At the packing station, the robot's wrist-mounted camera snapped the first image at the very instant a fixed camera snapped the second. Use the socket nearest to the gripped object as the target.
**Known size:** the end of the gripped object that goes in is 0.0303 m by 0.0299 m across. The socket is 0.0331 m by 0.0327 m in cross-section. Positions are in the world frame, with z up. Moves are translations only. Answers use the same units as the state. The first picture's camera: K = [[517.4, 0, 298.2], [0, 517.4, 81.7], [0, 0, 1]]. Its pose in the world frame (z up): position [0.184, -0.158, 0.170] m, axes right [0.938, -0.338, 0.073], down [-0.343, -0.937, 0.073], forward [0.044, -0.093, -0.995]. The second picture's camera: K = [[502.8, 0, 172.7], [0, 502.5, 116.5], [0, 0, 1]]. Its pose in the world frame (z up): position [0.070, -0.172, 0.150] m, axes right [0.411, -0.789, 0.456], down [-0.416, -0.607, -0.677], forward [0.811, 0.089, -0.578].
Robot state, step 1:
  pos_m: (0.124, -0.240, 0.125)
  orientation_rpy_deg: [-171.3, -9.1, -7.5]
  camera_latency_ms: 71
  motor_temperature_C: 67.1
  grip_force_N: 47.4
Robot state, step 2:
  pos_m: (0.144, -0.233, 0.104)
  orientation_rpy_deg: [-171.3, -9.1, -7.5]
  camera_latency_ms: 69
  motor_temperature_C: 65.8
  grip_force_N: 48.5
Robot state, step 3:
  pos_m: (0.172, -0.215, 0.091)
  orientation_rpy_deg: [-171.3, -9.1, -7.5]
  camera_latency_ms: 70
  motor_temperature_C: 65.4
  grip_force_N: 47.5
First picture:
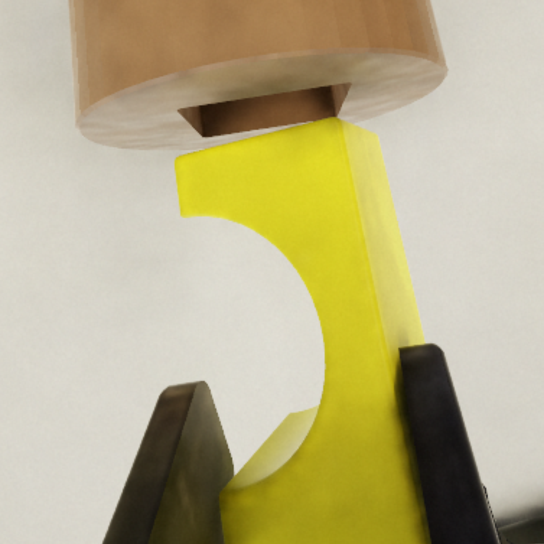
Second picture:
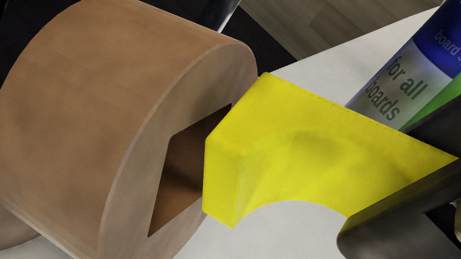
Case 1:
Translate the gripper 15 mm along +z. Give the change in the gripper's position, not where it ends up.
(0.000, 0.000, 0.015)

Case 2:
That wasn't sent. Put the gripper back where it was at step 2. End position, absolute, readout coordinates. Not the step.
(0.144, -0.233, 0.104)
